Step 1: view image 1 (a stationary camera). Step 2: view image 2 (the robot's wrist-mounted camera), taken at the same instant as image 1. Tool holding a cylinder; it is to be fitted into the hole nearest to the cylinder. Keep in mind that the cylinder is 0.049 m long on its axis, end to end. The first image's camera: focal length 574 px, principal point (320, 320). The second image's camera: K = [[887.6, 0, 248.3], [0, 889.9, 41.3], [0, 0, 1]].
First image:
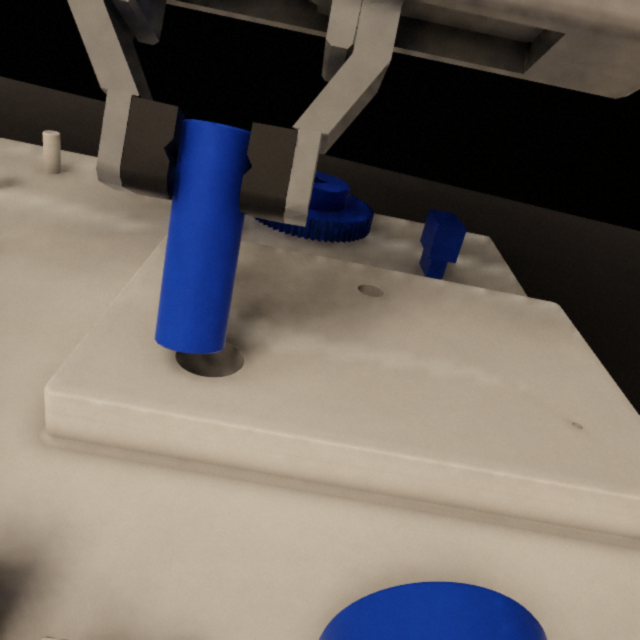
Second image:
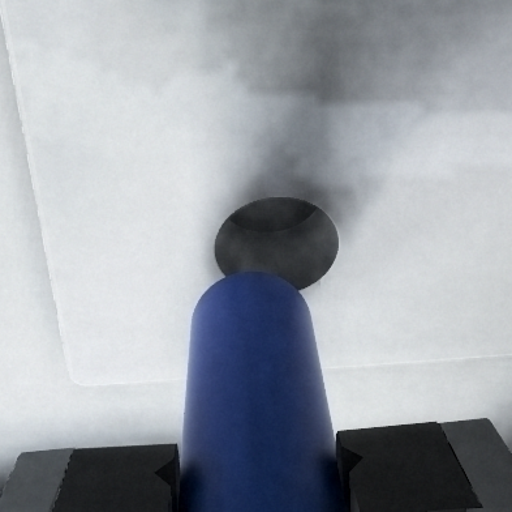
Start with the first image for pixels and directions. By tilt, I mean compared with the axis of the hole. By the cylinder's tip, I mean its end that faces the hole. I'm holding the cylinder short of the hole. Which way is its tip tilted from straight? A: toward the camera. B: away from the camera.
A
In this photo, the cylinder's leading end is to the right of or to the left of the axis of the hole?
Left
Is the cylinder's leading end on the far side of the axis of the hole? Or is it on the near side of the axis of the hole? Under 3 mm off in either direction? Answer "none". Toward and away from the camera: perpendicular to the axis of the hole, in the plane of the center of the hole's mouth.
Near side
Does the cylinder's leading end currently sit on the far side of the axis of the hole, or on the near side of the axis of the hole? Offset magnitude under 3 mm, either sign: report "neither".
Near side
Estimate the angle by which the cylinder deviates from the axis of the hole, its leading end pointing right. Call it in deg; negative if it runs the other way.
-2
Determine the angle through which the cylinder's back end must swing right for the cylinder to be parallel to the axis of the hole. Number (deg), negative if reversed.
-2
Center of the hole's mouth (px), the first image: (210, 356)
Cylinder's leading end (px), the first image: (189, 344)
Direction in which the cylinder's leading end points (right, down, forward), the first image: [-0.18, 0.96, 0.20]
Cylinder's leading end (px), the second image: (251, 326)
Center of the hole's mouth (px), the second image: (276, 247)
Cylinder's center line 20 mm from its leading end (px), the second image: (256, 416)
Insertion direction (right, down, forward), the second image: [-0.05, -0.45, 0.89]
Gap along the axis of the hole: 0.007 m
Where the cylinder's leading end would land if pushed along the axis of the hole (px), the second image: (248, 288)
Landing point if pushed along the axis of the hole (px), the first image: (187, 369)
